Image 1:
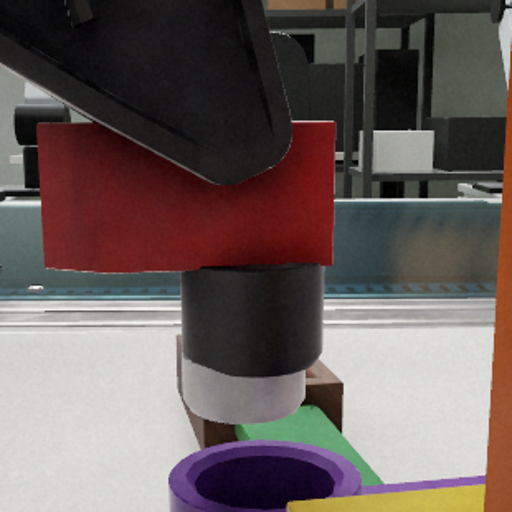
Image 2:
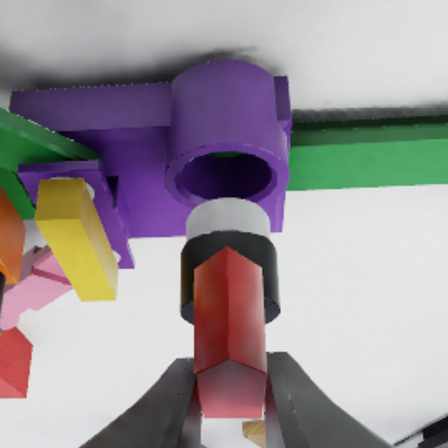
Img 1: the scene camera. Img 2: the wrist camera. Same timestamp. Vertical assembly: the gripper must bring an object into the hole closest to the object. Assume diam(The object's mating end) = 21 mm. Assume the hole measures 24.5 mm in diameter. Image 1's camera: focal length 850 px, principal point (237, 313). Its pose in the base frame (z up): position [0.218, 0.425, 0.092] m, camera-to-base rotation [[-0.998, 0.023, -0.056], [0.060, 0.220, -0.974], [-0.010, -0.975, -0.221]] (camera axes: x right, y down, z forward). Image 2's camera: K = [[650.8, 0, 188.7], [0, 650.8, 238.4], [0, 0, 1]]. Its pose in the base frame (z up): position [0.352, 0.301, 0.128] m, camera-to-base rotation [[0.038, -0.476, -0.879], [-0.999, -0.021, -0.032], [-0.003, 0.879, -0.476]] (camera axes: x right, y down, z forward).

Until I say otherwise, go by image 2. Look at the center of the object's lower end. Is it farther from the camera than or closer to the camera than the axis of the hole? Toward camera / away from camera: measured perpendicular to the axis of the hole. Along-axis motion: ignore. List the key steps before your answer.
Image 2: leading end at (227, 216), hole at (226, 181)
Image 1: leading end at (243, 405), hole at (265, 474)
Let g be the gap along the axis, d the offset away from image 2's camera, and s the offset to the right in image 2
s ≈ 0.1 mm
In image 2 it looks 8.8 mm out along the axis: 0.84 g + 0.55 d = 8.8
In image 1 it looks -3.6 mm across the axis (right is positive): 0.98 d - 0.19 s = -3.6
Solving: g = 12.9 mm, d = -3.7 mm
Final answer: closer
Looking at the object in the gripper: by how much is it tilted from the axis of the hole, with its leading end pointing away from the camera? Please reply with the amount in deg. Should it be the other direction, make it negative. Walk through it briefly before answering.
If it were straight, the object would be seen about 60° from end-on
It's seen about 60° from end-on
Its back end leans 60 - 60 = 0°
Final answer: 0
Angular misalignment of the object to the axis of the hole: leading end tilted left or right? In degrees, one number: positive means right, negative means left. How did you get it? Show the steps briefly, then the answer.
Leading end at (227, 216)
30 mm back along its center line: (230, 327)
If it were straight, that would be at (230, 327)
The difference has a component of 0.6 px left
At about 4.3 px/mm, that's 0.6 / 4.3 = 0.1 mm
Its back end leans asin(0.1 / 30) = 0° that way
Final answer: 0
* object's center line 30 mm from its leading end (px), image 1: (243, 233)
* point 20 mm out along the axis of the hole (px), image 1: (264, 365)
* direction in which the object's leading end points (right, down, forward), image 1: [0.01, 0.97, 0.23]
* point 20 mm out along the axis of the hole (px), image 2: (228, 247)
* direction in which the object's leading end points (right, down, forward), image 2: [0.01, -0.88, 0.47]
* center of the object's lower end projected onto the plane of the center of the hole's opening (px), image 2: (226, 174)
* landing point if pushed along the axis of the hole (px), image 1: (244, 475)
